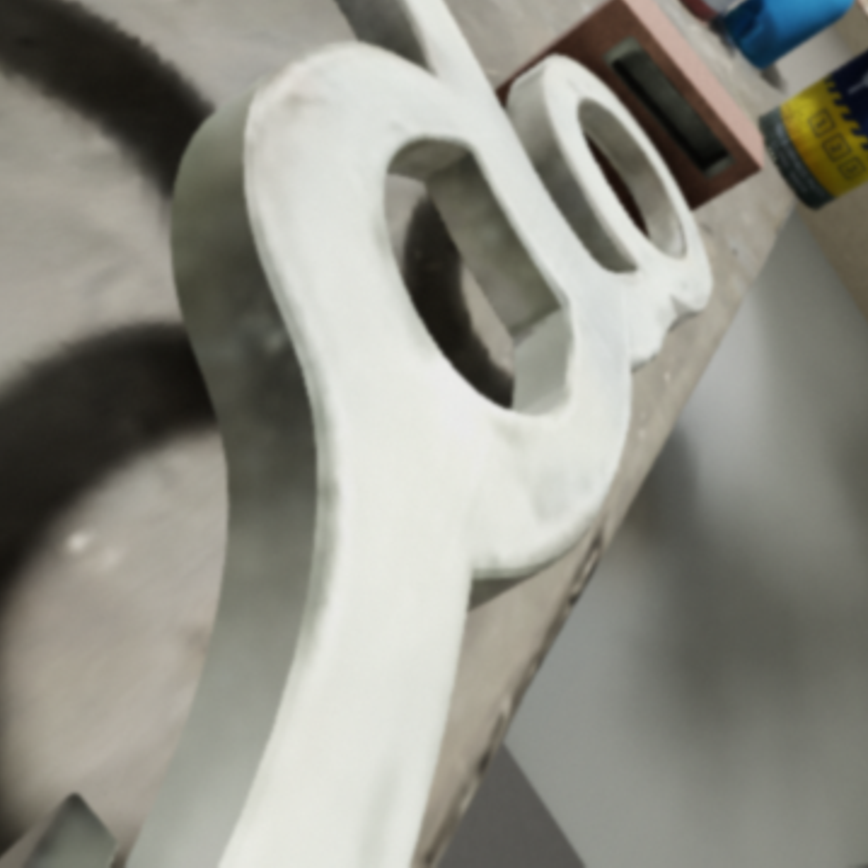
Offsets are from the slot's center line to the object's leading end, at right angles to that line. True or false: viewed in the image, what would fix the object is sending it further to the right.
True

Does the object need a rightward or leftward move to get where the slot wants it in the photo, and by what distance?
Rightward, 5.4 mm

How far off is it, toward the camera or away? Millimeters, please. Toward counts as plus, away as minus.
-20.6 mm

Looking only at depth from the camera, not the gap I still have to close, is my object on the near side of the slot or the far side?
It's on the far side.

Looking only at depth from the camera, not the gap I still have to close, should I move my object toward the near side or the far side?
Toward the near side.

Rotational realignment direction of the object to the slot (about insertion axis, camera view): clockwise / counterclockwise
counterclockwise

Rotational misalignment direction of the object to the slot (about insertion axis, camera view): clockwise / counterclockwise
clockwise

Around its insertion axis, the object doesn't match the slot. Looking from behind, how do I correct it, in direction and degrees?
Counter-clockwise by 2°

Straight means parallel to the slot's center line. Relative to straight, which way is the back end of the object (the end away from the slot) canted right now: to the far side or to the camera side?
Camera side

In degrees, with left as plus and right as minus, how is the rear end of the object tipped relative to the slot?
+9°

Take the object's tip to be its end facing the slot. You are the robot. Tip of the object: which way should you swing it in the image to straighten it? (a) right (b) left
b

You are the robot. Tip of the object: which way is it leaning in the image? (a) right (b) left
a
